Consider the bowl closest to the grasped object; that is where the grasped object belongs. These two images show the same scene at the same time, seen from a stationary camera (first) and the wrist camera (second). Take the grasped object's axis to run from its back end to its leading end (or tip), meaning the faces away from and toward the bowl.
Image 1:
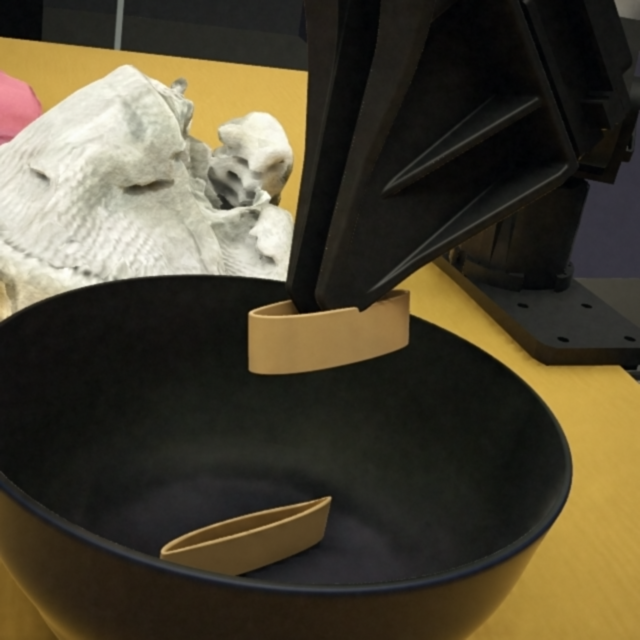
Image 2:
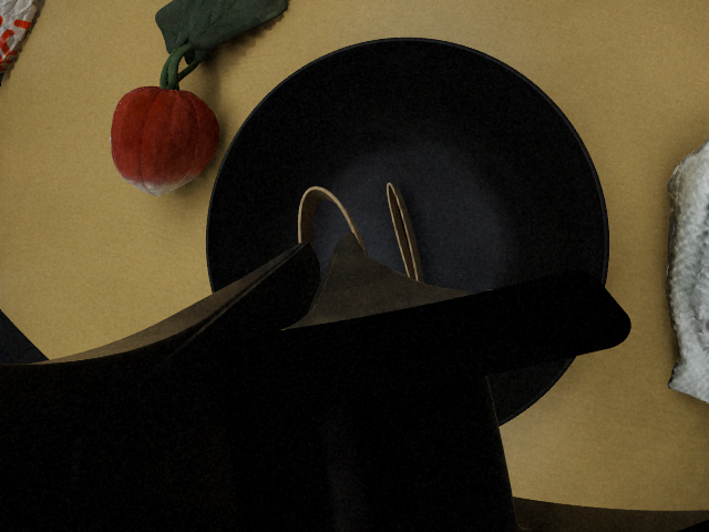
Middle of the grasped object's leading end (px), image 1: (330, 357)
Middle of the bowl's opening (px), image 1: (273, 392)
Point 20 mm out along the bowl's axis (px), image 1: (283, 328)
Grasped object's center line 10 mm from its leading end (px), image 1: (330, 322)
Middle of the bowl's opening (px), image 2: (379, 239)
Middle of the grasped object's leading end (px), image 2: (342, 270)
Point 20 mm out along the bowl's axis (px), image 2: (363, 237)
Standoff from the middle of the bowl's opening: 15 mm
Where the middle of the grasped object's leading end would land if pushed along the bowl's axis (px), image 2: (357, 268)
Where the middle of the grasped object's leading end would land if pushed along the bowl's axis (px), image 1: (321, 405)
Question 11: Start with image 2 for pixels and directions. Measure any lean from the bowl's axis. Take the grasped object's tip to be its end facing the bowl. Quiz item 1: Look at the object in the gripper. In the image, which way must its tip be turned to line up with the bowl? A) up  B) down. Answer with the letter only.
A
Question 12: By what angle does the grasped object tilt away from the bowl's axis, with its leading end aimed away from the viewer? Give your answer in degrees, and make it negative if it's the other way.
12
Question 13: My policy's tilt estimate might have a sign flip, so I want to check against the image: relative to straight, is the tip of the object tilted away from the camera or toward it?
The tip is tilted away from the camera.
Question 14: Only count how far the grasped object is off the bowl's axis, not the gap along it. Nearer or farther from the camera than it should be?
farther
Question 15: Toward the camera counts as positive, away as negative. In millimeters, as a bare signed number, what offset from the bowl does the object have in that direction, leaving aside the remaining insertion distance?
-9
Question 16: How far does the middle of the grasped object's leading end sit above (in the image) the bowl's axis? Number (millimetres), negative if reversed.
-11
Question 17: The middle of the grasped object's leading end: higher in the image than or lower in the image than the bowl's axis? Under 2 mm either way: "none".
Lower
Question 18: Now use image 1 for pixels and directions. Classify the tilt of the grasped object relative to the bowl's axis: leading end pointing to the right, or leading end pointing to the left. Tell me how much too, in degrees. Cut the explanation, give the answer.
9° right
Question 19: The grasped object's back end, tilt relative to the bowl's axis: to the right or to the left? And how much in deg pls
9° left
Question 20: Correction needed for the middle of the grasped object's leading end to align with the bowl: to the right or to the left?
Left
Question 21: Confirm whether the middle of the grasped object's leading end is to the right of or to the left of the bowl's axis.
Right
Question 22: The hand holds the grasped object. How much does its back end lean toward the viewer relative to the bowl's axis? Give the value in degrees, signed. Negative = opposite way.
-9
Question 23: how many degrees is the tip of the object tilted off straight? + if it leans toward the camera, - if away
+9°
